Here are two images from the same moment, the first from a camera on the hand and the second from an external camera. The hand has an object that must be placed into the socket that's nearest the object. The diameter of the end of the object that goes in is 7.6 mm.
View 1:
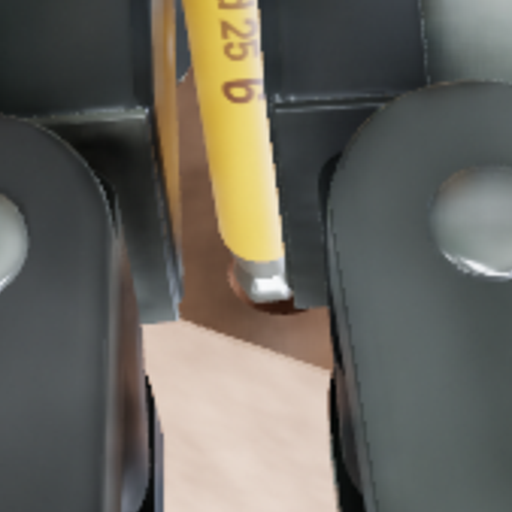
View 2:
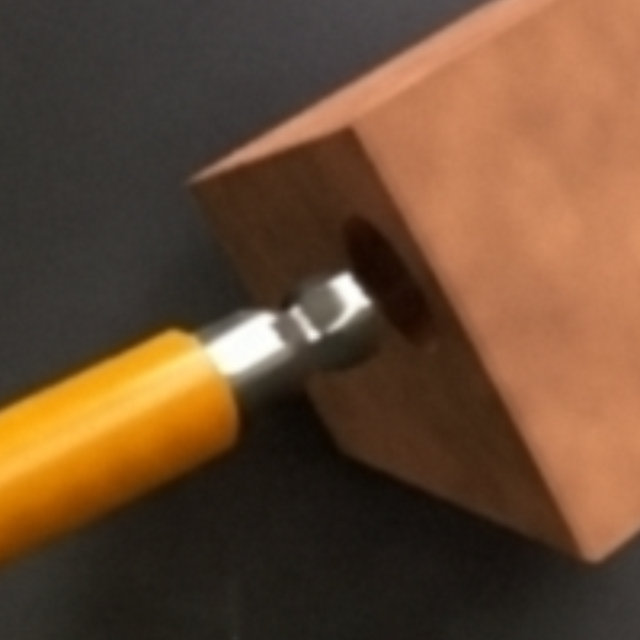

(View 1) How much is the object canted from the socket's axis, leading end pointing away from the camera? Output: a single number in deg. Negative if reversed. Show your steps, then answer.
Leading end at (269, 276)
30 mm back along its center line: (252, 123)
If it were straight, that would be at (244, 45)
The difference has a component of 69.5 px toward the camera
At about 9.18 px/mm, that's 69.5 / 9.18 = 7.6 mm
Its tail end leans asin(7.6 / 30) = 15° that way, so its leading end points away from the camera
=> 15
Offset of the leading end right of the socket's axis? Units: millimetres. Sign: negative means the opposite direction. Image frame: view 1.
-1.5
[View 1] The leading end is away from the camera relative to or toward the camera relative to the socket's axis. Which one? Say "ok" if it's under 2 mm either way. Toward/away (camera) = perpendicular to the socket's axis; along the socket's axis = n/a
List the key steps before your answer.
View 1: leading end at (269, 276), socket at (285, 269)
View 2: leading end at (362, 307), socket at (388, 283)
Let g be the gap along the axis, d the offset away from view 1's camera, and s the offset to the right in view 1
s ≈ -1.5 mm
In view 1 it looks -0.5 mm out along the axis: 0.62 g + 0.78 d = -0.5
In view 2 it looks 2.2 mm out along the axis: 0.96 g + 0.27 d + 0.1 s = 2.2
Solving: g = 3.4 mm, d = -3.3 mm
=> toward
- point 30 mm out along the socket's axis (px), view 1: (262, 43)
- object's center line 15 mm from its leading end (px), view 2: (153, 412)
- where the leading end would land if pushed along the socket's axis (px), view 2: (405, 278)
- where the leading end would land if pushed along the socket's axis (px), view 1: (272, 299)
